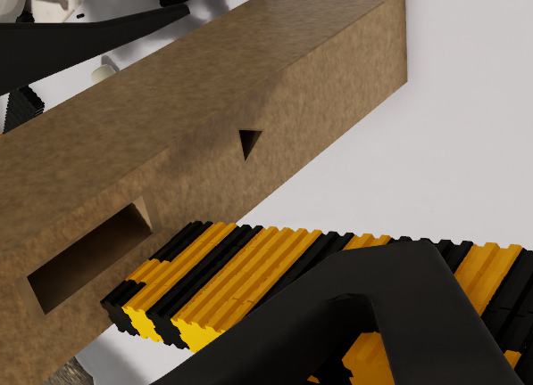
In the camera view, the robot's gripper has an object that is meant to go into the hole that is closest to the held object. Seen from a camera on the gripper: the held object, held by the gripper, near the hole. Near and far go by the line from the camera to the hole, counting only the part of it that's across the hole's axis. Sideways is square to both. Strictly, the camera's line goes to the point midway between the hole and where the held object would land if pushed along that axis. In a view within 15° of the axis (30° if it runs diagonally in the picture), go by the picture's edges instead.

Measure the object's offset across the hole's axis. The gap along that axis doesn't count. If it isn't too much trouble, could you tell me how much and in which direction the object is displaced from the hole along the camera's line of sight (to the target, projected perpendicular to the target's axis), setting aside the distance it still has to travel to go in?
8.7 mm away from the camera

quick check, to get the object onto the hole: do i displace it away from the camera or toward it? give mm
toward the camera, 8.7 mm

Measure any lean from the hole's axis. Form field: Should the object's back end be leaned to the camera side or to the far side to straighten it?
The back end should be leaned 12° to the far side.

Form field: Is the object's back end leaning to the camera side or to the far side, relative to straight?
The back end leans 12° to the camera side.

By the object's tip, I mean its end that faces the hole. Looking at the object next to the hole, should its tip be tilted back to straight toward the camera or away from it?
Its tip should be tilted back toward the camera.

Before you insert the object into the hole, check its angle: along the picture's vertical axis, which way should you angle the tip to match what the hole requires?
Up

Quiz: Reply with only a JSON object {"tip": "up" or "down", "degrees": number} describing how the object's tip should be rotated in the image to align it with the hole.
{"tip": "up", "degrees": 11}

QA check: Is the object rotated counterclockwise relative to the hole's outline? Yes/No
Yes

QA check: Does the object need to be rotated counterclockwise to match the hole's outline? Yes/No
No

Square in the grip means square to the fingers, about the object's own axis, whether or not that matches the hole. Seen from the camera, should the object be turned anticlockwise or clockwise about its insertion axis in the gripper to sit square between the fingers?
Clockwise

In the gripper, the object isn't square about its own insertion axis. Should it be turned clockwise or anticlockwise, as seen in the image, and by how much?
clockwise, 2°
